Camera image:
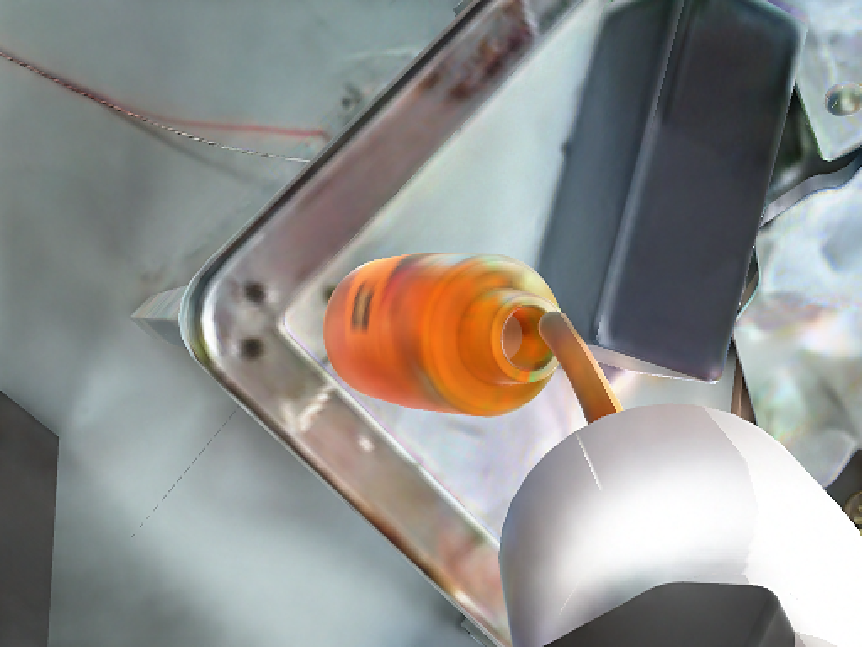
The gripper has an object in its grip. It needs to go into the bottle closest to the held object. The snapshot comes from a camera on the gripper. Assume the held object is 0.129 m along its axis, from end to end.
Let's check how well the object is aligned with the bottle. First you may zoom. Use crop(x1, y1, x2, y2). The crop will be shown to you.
crop(430, 210, 700, 480)
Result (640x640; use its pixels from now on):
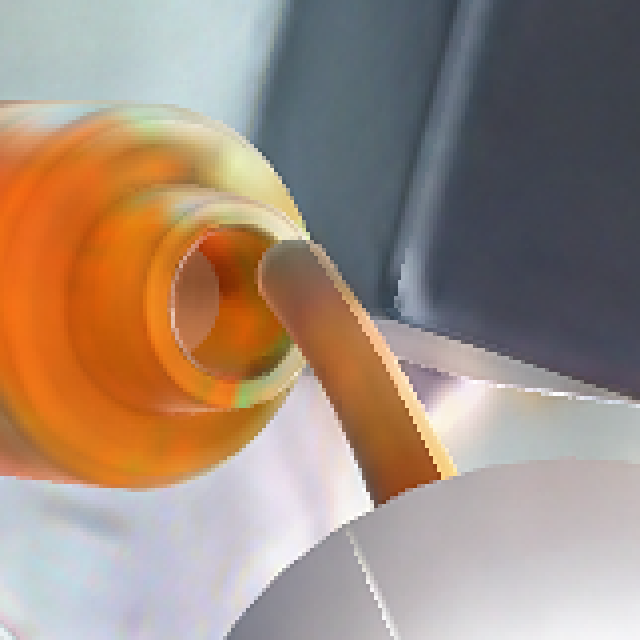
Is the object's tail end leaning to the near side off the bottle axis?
yes
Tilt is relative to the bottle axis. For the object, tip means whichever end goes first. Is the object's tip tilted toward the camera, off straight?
No.
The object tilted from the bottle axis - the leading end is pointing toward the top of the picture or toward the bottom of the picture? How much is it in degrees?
16 deg up
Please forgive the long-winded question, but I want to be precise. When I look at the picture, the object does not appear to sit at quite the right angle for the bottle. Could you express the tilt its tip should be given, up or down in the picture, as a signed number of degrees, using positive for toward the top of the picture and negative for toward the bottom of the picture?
-16°
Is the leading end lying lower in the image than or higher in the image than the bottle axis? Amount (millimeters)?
3 mm higher
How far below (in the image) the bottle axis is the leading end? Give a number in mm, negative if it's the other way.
-3
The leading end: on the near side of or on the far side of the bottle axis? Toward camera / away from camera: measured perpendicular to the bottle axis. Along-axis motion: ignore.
near side
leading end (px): (293, 272)
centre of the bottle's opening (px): (238, 303)
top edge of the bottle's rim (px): (241, 227)
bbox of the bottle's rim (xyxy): [172, 227, 301, 378]
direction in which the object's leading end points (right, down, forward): [-0.01, -0.27, 0.96]
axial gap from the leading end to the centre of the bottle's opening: 18 mm
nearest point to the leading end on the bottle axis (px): (332, 309)
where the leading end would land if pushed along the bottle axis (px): (201, 269)
